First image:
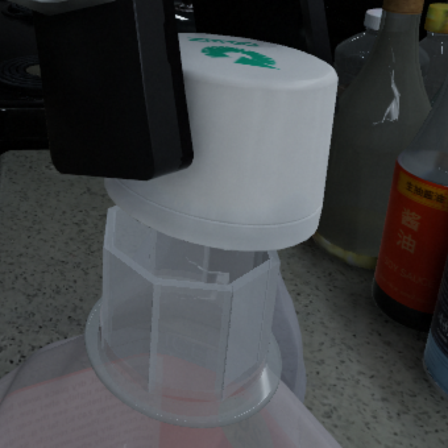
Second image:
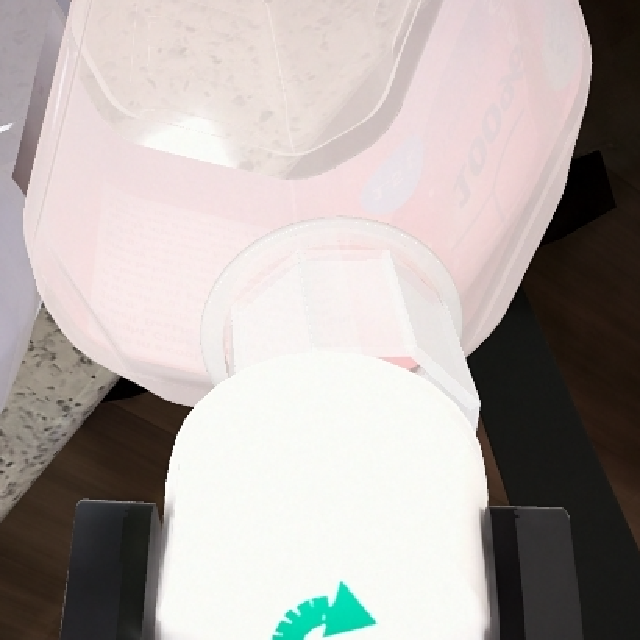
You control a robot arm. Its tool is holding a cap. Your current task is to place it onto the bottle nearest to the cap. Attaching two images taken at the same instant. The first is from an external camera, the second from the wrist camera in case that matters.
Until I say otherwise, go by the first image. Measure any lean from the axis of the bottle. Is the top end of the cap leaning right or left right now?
Right
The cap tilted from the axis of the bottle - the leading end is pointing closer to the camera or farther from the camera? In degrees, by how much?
Closer, 5 degrees
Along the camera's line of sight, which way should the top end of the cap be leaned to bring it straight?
Toward the camera
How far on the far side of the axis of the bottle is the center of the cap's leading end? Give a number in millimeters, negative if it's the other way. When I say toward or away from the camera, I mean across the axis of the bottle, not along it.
3.1
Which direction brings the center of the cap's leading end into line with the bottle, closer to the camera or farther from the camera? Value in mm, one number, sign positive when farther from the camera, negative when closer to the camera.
-3.1
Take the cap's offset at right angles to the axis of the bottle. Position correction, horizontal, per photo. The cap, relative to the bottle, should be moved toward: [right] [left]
Left
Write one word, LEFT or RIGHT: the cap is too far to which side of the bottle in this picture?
RIGHT
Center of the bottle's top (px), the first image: (187, 233)
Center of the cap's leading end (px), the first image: (206, 194)
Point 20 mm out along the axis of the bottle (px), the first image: (196, 118)
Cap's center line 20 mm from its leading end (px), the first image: (224, 74)
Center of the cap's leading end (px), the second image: (326, 479)
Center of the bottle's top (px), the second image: (356, 444)
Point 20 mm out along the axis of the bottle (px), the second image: (383, 578)
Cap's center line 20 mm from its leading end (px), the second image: (326, 626)
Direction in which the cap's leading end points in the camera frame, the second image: [0.03, -0.54, 0.84]
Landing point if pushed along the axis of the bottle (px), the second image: (320, 445)
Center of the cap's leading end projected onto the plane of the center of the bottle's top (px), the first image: (203, 224)
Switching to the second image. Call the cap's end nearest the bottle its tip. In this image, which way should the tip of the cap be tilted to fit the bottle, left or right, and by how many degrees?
Left, 6 degrees
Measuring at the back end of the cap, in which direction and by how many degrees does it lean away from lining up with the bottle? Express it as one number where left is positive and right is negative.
+6°
